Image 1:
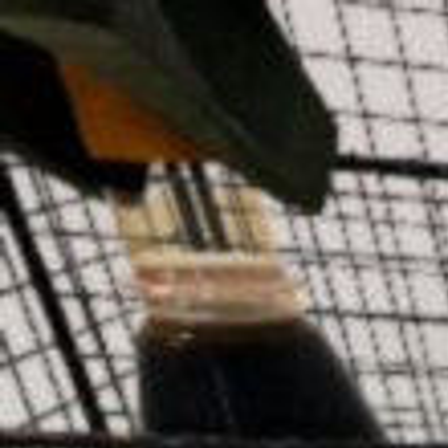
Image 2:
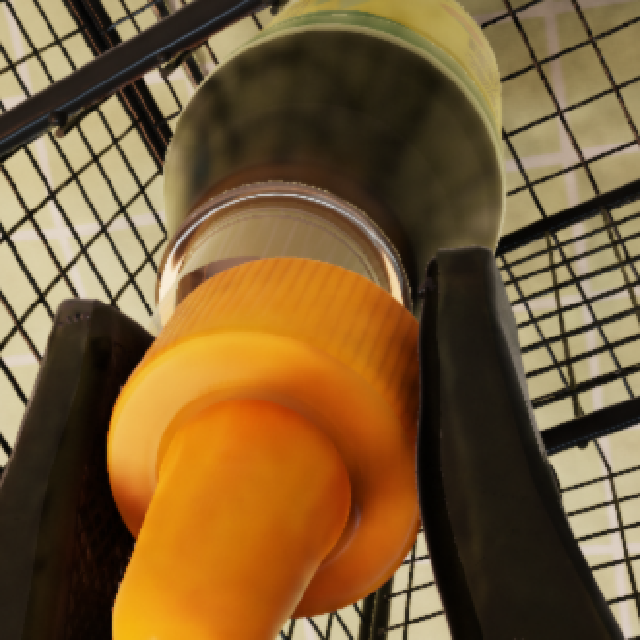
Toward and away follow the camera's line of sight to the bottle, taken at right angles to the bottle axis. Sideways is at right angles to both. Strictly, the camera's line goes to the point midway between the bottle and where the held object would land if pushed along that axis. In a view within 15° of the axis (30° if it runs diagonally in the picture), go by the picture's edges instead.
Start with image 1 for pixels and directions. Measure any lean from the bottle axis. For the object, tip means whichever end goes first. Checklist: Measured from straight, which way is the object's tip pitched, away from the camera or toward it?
The tip is pitched 3° toward the camera.
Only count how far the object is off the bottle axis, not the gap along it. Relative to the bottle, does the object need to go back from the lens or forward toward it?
Back from the lens, 4.8 mm.
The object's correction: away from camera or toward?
Away from the camera.
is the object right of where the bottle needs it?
yes
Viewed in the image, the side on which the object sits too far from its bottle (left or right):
Right
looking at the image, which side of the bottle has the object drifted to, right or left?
right
